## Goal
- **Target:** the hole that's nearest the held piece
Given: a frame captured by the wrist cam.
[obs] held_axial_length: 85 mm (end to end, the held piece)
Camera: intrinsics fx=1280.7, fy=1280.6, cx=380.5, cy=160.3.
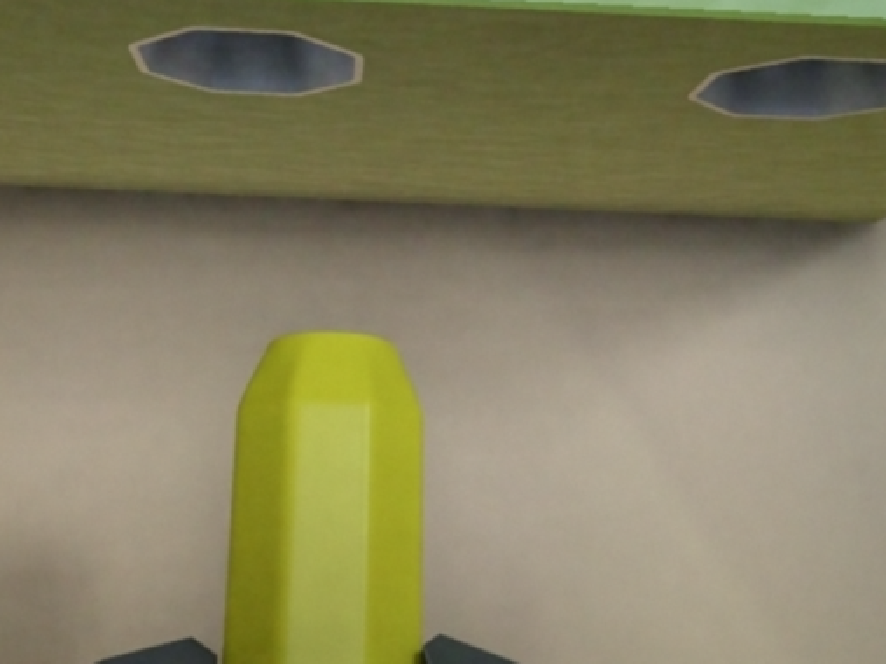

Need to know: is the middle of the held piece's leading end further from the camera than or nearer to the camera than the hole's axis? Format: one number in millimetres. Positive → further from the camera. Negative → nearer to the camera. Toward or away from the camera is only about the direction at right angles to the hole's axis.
-1.3
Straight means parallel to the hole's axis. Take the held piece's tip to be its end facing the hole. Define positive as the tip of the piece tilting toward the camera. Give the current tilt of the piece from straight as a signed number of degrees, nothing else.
-10
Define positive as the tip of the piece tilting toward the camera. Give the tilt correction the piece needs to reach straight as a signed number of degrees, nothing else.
10
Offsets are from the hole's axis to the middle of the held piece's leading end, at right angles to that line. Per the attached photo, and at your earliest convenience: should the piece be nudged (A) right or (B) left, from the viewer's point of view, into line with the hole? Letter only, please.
B
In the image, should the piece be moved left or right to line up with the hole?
Left
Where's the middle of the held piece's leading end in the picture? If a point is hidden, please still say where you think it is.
[332, 345]
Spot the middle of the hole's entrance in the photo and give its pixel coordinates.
[248, 64]
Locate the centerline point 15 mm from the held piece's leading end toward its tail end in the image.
[327, 504]
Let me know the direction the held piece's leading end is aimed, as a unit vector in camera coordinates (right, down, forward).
[0.02, -0.93, 0.37]
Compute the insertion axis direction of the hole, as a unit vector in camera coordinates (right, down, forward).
[0.04, -0.98, 0.21]
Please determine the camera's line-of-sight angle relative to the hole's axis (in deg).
74 deg
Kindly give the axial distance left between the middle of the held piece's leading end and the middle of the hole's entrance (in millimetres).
28.1 mm
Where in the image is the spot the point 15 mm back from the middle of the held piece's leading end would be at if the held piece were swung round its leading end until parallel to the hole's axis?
[325, 505]
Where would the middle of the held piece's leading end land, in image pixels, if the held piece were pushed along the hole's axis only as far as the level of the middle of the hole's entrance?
[344, 66]
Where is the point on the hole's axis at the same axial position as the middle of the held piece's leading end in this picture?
[232, 342]
